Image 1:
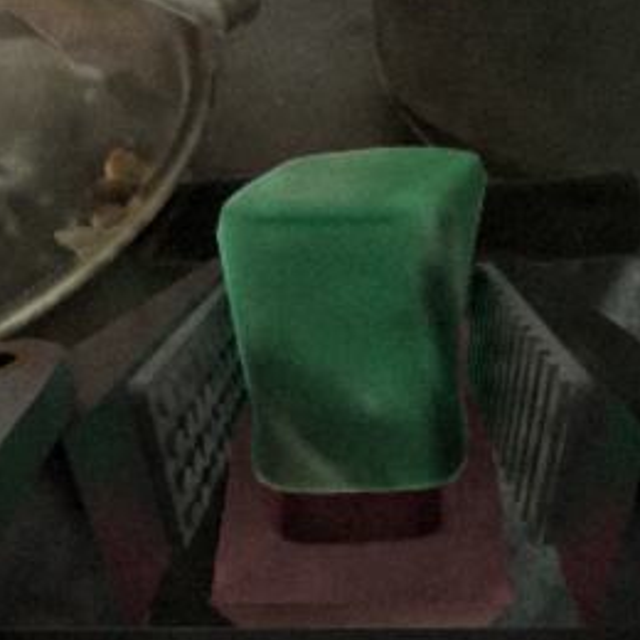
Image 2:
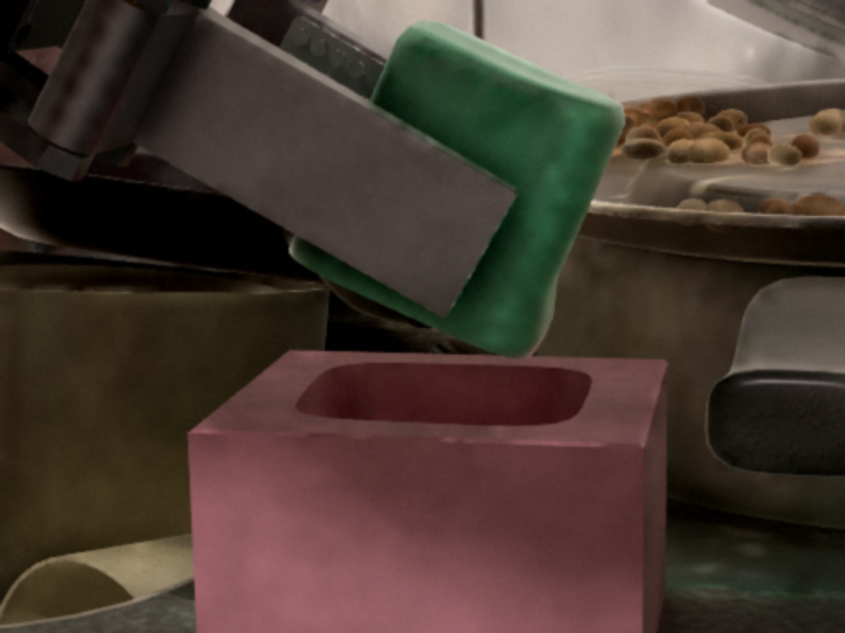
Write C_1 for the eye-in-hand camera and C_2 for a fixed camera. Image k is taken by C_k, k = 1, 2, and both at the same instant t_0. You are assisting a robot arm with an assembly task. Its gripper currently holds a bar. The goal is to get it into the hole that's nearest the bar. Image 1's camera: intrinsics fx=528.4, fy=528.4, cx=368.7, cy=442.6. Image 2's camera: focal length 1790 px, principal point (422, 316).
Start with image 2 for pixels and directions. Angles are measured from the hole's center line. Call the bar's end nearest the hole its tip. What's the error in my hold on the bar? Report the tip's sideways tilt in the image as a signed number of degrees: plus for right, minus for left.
-23°
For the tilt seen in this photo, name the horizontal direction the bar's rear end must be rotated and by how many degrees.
Left, 23°
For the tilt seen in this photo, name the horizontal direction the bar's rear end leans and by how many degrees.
Right, 23°
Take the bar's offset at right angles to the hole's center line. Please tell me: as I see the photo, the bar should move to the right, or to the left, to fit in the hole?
To the right
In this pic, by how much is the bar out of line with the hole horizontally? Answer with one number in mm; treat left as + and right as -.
+4.2 mm
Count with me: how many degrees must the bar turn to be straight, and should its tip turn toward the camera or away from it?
5 degrees, toward the camera.
